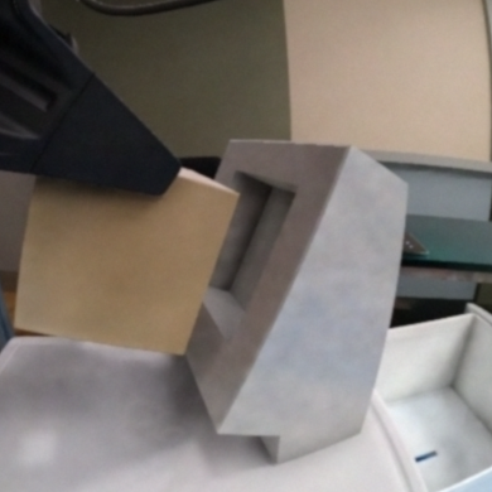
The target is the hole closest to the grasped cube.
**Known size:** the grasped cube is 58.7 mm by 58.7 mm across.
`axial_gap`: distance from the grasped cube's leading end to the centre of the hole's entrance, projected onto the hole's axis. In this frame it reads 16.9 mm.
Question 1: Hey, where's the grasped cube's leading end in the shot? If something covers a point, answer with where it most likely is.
(188, 251)
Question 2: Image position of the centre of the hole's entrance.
(233, 244)
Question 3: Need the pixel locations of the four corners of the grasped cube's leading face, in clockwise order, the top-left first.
(193, 171), (240, 194), (183, 356), (157, 286)
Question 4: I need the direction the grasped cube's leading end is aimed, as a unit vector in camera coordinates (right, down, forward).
[0.91, 0.20, 0.37]
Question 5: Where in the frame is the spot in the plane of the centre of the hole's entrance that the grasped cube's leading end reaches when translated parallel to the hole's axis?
(225, 262)
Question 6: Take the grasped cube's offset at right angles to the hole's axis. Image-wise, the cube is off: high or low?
Low
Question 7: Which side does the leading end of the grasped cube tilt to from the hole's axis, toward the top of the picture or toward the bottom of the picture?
up
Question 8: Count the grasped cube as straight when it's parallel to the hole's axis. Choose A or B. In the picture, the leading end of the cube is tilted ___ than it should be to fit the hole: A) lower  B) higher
B
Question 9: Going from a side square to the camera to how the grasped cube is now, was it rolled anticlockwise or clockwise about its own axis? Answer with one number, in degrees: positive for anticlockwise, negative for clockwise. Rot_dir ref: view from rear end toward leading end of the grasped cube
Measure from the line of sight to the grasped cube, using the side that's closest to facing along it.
-16
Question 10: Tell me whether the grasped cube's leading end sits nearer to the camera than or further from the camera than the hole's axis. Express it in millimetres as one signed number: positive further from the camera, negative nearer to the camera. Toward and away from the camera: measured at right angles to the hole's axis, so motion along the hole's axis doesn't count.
1.6
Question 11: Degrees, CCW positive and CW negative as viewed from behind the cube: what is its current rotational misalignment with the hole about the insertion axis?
-2°
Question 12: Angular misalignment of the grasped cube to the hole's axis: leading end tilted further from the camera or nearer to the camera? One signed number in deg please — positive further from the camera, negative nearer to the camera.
1
